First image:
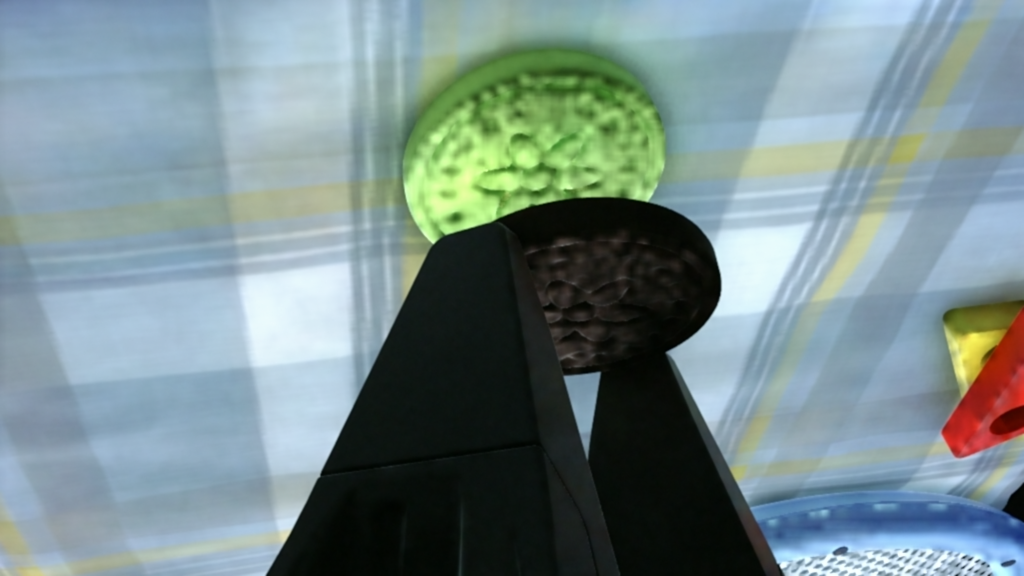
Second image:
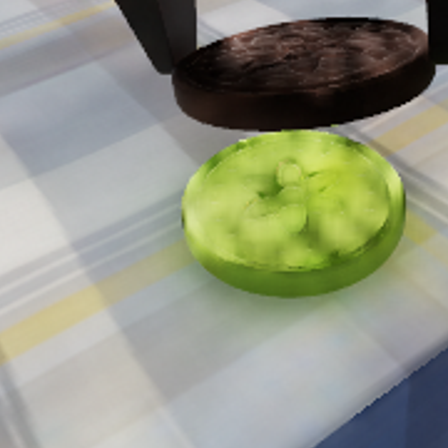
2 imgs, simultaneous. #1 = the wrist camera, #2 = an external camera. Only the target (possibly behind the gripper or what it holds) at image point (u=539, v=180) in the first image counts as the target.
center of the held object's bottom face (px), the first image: (576, 278)
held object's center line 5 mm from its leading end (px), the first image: (581, 308)
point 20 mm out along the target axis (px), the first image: (567, 267)
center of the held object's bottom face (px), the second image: (301, 86)
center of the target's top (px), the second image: (291, 192)
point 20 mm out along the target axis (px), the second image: (286, 107)
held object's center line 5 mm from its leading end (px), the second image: (297, 58)
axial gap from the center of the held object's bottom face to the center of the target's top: 26 mm
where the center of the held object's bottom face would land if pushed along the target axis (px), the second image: (305, 201)
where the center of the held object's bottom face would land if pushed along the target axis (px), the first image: (538, 163)
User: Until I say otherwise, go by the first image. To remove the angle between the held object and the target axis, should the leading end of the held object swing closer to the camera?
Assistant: no
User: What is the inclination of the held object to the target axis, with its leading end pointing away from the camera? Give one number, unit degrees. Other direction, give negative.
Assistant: -11
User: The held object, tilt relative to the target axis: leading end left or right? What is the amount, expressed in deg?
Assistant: 7° right
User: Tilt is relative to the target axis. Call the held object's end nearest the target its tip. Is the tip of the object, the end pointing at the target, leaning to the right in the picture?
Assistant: Yes
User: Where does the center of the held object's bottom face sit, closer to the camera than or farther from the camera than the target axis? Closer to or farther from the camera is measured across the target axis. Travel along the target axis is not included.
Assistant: closer
